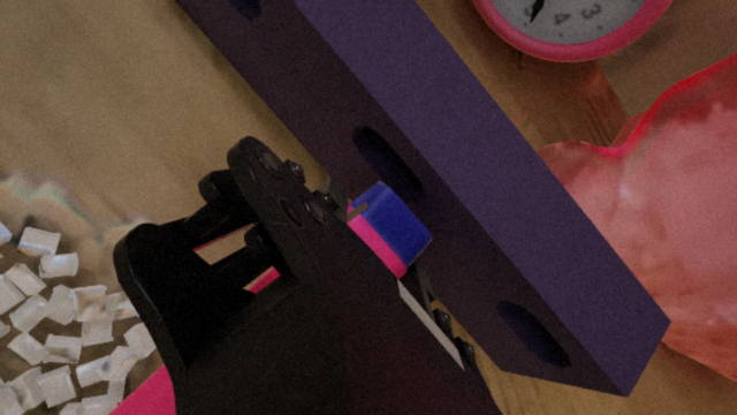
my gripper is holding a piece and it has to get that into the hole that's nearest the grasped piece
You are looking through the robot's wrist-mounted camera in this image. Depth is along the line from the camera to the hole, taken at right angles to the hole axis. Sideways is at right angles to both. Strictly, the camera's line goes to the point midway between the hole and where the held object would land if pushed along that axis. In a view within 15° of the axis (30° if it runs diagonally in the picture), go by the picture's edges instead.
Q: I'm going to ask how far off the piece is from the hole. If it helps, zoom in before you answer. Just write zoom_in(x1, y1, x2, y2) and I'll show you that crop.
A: zoom_in(330, 90, 540, 300)
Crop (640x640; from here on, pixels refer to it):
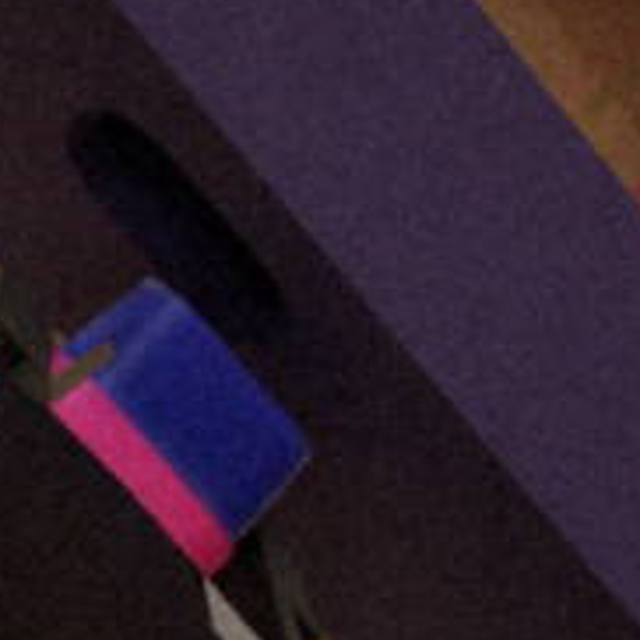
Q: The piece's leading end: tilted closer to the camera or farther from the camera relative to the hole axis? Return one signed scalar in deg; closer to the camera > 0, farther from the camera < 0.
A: 14
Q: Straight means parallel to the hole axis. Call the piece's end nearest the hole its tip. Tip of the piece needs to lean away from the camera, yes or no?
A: Yes
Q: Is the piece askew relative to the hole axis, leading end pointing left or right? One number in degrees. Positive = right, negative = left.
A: 2
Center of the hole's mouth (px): (176, 231)
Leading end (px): (228, 369)
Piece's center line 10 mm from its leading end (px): (152, 441)
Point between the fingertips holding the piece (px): (97, 455)
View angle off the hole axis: 62°
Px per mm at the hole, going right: 10.4
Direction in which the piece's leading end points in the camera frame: [0.72, -0.68, 0.15]
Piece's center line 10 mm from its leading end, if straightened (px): (160, 439)
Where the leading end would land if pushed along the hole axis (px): (269, 326)
